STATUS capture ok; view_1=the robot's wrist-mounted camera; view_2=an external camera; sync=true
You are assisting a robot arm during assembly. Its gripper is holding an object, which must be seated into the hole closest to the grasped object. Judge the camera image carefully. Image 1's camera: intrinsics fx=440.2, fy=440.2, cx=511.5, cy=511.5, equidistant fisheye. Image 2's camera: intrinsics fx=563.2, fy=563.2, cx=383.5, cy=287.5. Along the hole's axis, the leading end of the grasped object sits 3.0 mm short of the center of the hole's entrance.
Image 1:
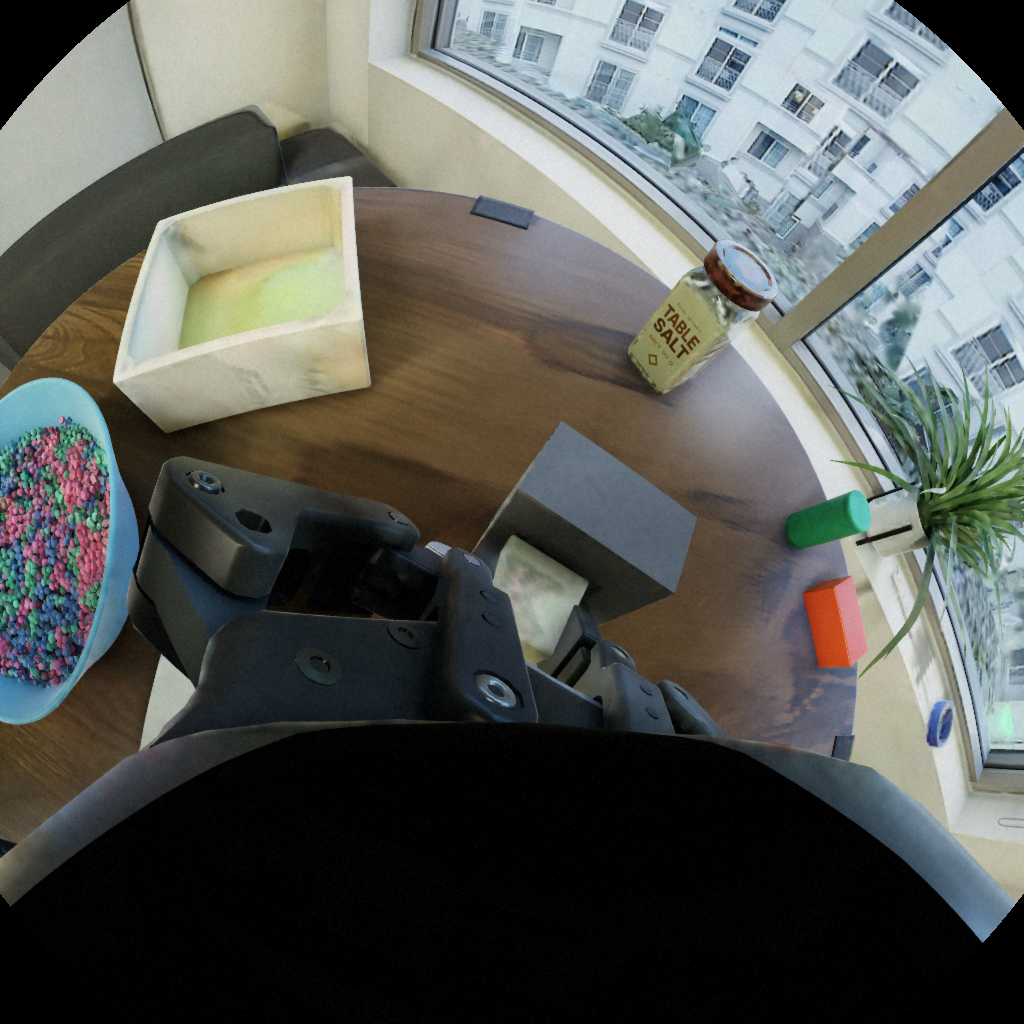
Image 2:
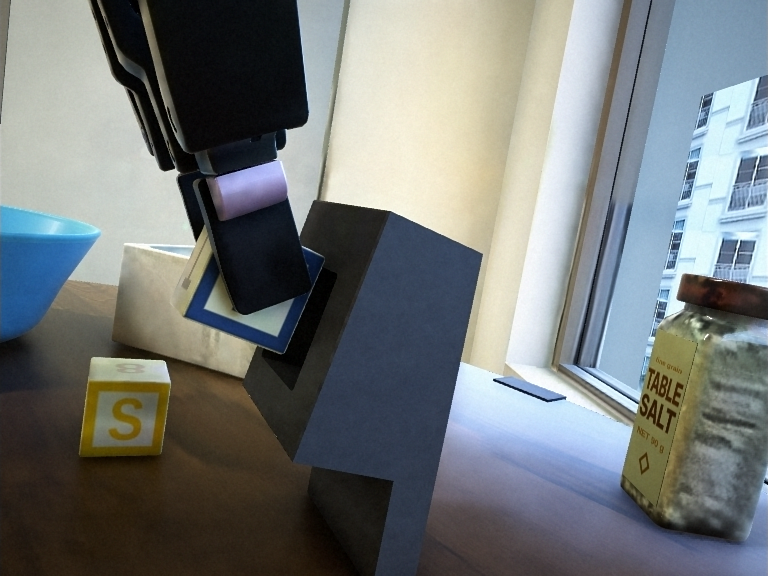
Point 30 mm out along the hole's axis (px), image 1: (503, 646)

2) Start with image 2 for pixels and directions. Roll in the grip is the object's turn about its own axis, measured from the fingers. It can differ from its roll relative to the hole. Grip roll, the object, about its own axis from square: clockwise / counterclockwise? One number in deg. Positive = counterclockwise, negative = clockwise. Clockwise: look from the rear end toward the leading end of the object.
5

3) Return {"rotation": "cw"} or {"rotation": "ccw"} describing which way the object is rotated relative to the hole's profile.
{"rotation": "ccw"}

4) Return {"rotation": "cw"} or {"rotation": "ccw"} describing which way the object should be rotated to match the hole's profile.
{"rotation": "cw"}
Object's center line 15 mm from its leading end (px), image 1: (517, 609)
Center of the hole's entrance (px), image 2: (296, 318)
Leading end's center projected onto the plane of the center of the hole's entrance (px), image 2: (298, 303)
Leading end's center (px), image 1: (536, 575)

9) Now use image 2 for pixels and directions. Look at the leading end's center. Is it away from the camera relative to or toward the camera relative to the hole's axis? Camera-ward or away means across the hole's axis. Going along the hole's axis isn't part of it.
Away

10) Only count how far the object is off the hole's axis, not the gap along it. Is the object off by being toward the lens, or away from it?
Away from the lens, 2.0 mm.
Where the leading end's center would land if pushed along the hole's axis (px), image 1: (540, 568)
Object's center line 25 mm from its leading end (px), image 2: (213, 267)

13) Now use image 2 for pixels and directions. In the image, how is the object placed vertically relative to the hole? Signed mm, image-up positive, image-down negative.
+4.8 mm

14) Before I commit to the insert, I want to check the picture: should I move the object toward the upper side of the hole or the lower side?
Move it toward the lower side in the picture.
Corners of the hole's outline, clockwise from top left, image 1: (517, 531), (604, 588), (560, 611), (487, 565)

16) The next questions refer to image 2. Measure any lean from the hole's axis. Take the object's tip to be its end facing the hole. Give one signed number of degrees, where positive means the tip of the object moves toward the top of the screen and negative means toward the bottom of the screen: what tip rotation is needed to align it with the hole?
4
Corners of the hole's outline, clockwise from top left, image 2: (299, 256), (338, 274), (292, 392), (260, 355)
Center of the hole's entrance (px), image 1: (541, 576)

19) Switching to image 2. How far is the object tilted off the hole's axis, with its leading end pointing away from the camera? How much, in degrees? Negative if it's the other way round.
-1
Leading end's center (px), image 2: (290, 300)

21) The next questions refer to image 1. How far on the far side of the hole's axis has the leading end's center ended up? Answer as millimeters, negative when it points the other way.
-4.9

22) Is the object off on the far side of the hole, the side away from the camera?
No
